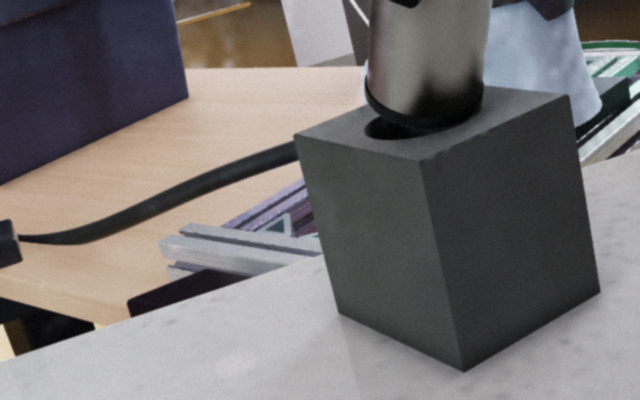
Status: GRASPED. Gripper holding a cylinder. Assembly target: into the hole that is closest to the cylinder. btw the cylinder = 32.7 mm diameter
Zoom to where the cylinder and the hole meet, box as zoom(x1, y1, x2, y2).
zoom(280, 0, 520, 240)
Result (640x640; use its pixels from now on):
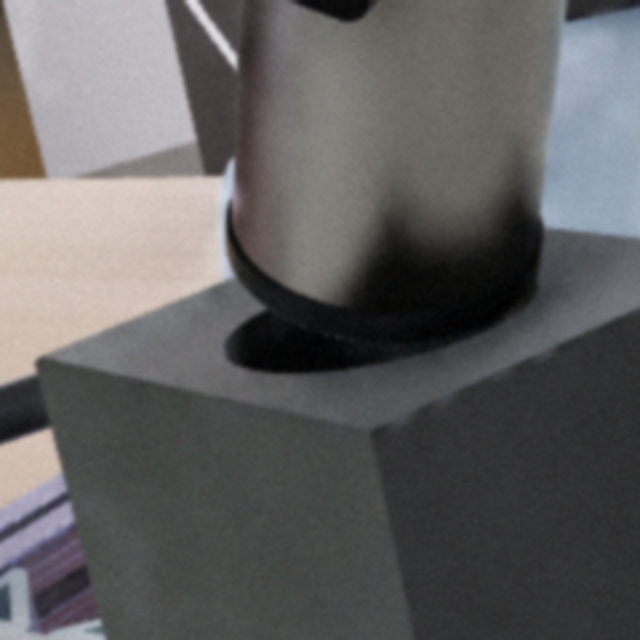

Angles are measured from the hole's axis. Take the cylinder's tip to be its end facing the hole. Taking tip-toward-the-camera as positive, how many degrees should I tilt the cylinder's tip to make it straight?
22.5 degrees

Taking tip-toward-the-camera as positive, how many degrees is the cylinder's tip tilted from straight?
-22.5 degrees

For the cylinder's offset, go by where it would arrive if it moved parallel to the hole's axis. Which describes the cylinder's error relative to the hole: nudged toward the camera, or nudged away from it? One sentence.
It's nudged toward the camera.

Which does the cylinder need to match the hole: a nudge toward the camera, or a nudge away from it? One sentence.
It needs a nudge away from the camera.

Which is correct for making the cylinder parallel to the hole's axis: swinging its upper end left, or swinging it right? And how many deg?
left, 12.9 deg

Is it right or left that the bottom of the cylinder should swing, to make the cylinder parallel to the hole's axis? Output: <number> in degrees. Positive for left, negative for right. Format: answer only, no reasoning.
-12.9
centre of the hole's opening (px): [378, 315]
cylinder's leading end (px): [382, 248]
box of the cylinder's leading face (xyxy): [224, 157, 541, 346]
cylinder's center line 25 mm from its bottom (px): [398, 40]
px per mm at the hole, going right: 9.6
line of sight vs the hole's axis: 73.8 deg
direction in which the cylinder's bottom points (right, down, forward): [0.01, 0.74, 0.67]
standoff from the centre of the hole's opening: 0.8 cm
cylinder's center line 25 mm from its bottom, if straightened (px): [333, 11]
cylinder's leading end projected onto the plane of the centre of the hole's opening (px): [396, 316]
